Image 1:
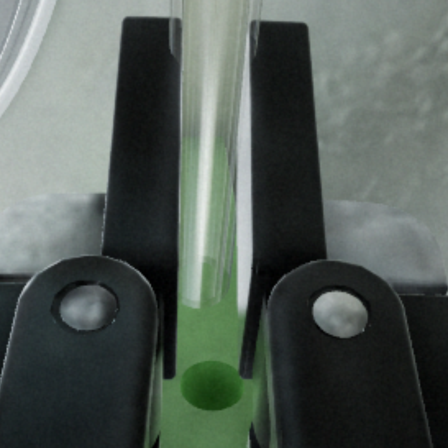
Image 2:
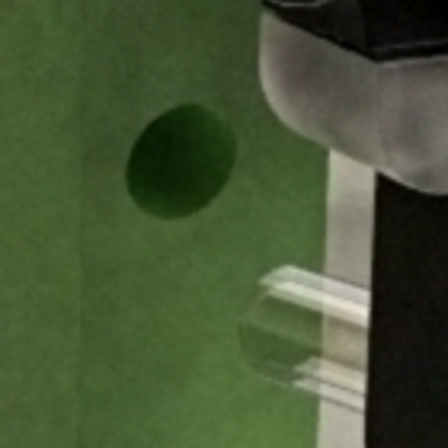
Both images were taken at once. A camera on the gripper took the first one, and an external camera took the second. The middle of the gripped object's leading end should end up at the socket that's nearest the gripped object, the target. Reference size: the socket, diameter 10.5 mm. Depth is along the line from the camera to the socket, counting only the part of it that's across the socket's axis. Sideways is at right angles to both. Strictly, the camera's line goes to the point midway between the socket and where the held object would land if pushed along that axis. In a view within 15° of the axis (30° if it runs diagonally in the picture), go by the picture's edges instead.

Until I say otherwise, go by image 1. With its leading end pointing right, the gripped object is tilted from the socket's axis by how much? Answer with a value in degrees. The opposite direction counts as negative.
-1
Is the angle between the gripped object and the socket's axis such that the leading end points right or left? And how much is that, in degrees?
Left, 1 deg
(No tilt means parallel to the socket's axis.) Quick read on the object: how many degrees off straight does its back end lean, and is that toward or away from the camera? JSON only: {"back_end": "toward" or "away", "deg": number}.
{"back_end": "toward", "deg": 15}
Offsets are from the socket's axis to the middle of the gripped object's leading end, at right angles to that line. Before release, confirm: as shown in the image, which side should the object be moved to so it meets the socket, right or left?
Right
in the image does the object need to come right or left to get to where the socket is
right
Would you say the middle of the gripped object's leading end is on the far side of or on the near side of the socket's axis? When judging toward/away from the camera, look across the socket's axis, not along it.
Far side
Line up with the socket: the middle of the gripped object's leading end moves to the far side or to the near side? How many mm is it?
Near side, 8.1 mm
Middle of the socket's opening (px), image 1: (212, 385)
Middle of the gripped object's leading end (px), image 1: (198, 281)
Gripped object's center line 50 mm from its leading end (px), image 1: (212, 56)
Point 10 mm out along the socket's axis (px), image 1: (214, 343)
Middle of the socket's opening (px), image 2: (181, 162)
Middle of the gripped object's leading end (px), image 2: (288, 324)
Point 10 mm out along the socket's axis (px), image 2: (240, 211)
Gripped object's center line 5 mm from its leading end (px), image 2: (319, 334)
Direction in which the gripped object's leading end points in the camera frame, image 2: [-0.49, -0.22, 0.84]
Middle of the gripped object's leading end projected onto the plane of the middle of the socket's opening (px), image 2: (198, 247)
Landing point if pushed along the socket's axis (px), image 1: (196, 347)
